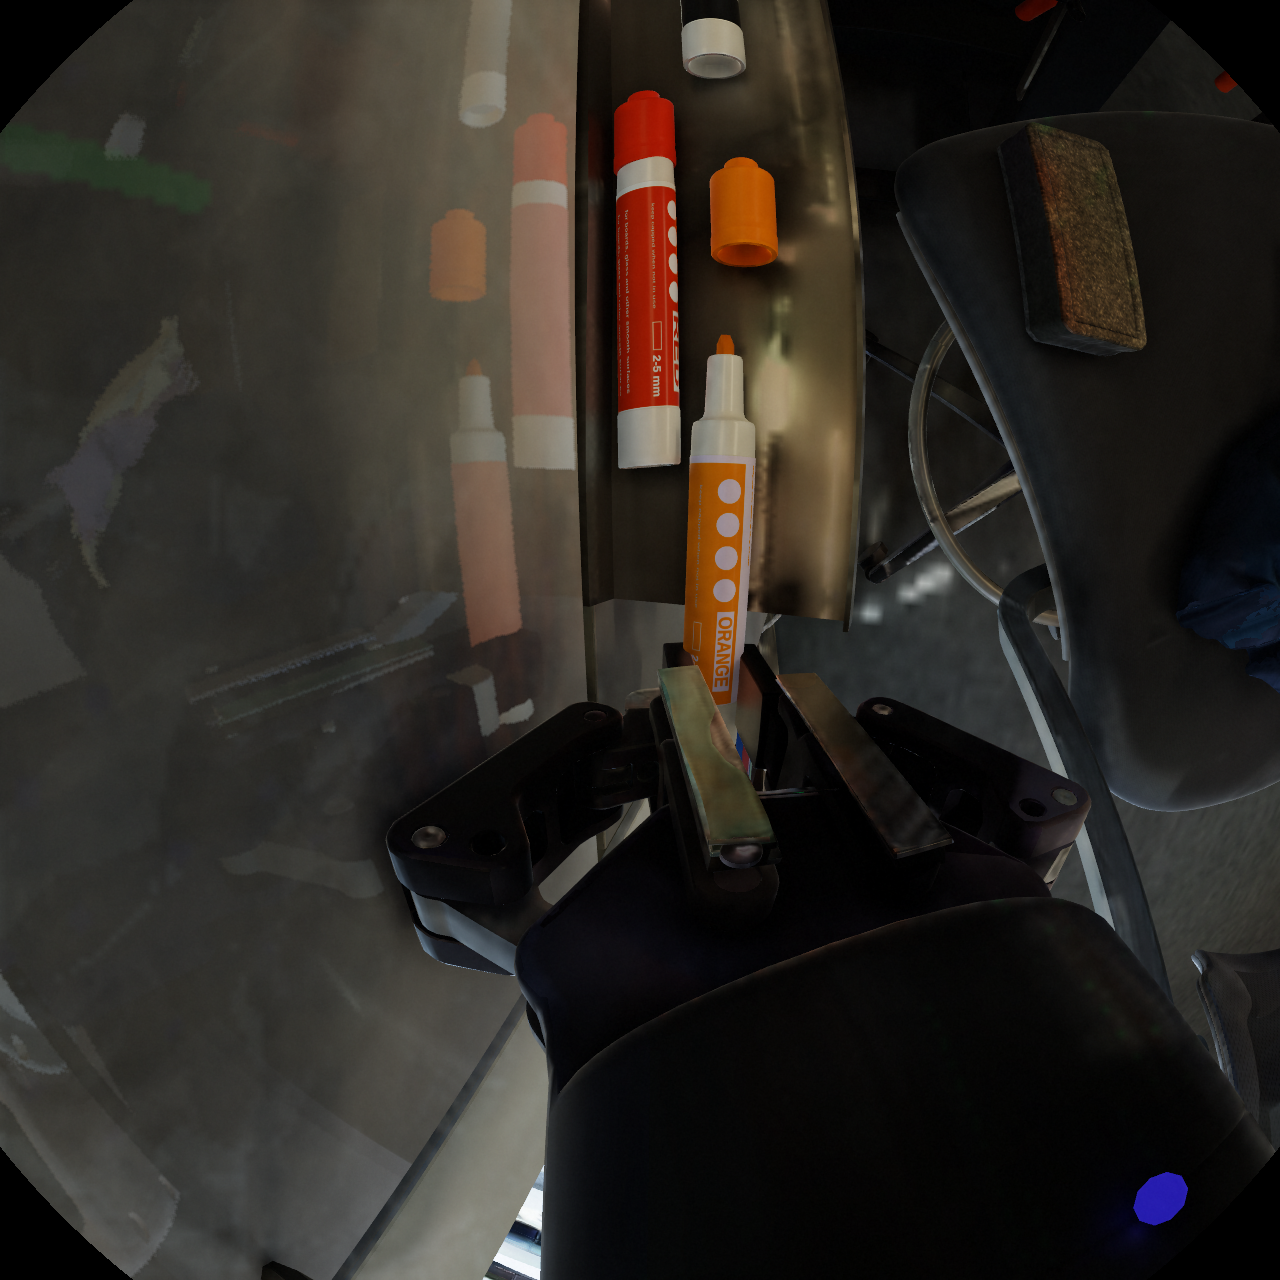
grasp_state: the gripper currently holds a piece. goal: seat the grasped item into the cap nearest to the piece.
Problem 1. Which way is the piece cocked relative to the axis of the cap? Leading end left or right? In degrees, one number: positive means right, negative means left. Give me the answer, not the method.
1
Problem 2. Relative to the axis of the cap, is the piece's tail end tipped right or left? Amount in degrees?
left, 1°
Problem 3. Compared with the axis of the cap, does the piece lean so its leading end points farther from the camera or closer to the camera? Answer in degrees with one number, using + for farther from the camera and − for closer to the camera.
0
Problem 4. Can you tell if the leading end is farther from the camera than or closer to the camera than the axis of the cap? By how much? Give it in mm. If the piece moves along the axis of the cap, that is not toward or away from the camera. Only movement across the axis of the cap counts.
farther, 2.9 mm
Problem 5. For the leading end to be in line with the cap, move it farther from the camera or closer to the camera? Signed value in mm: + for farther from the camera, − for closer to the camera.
-2.9
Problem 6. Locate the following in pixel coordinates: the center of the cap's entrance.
[744, 255]
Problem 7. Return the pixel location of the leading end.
[725, 335]
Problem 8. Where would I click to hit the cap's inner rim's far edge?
[744, 264]
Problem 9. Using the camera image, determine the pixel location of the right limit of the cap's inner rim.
[771, 255]
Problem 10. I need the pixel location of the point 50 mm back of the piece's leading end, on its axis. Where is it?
[723, 518]
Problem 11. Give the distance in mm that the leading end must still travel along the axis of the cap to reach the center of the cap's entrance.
23.1 mm
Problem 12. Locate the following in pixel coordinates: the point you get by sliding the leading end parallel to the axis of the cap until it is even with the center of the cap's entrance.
[723, 259]
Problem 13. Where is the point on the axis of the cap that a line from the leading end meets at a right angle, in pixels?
[747, 332]
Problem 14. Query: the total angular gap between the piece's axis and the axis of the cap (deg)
1°
